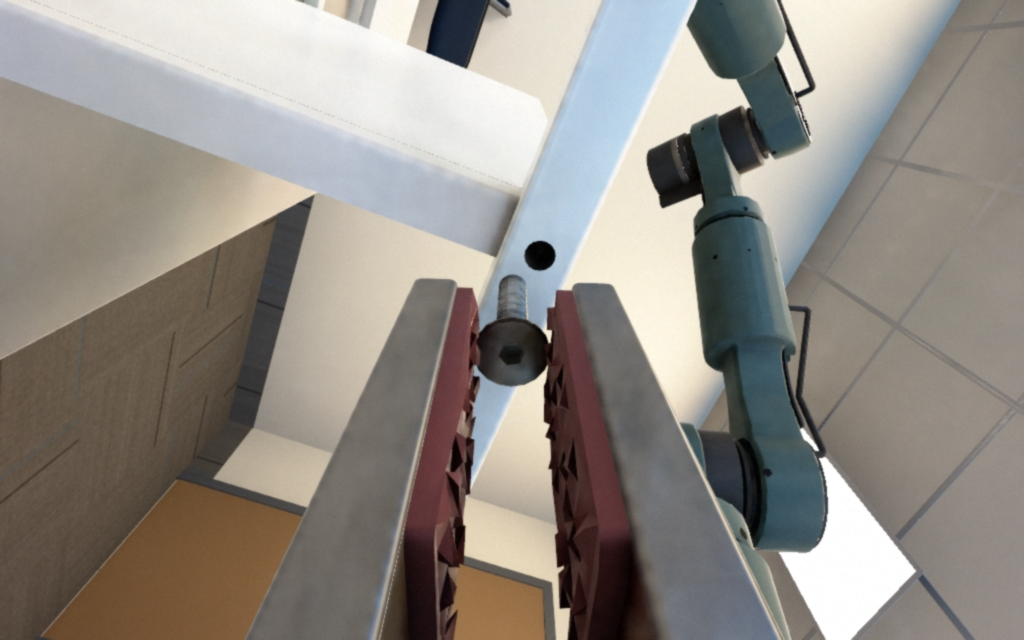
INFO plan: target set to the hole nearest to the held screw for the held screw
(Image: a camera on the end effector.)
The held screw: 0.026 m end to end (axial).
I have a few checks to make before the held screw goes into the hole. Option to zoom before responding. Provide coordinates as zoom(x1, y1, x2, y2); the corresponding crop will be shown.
zoom(450, 200, 610, 360)
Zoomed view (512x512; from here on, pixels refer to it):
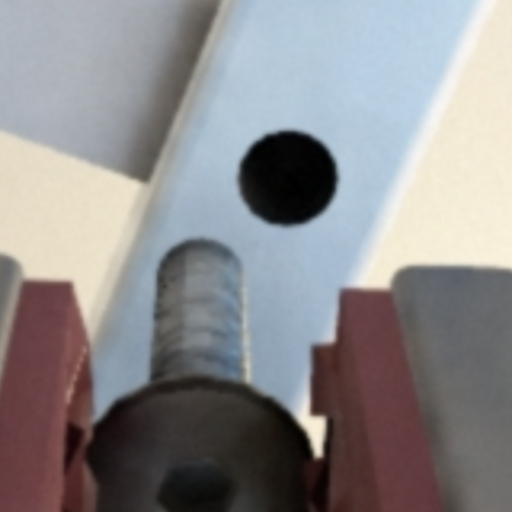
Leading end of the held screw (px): (200, 275)
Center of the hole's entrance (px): (287, 179)
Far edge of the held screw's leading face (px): (201, 316)
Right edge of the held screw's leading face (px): (244, 275)
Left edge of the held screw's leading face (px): (156, 276)
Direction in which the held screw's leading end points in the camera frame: [0.01, -0.41, 0.91]
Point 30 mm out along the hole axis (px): (301, 370)
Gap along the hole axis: 17.7 mm
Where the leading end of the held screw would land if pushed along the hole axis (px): (206, 176)
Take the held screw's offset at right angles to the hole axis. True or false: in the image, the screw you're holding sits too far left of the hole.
True
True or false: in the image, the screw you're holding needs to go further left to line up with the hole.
False
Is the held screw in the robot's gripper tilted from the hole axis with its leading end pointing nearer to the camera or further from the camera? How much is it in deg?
0°
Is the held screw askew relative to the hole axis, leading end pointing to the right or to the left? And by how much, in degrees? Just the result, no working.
1° left
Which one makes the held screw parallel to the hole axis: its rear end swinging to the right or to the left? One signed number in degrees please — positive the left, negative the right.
1
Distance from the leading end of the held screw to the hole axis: 5.2 mm
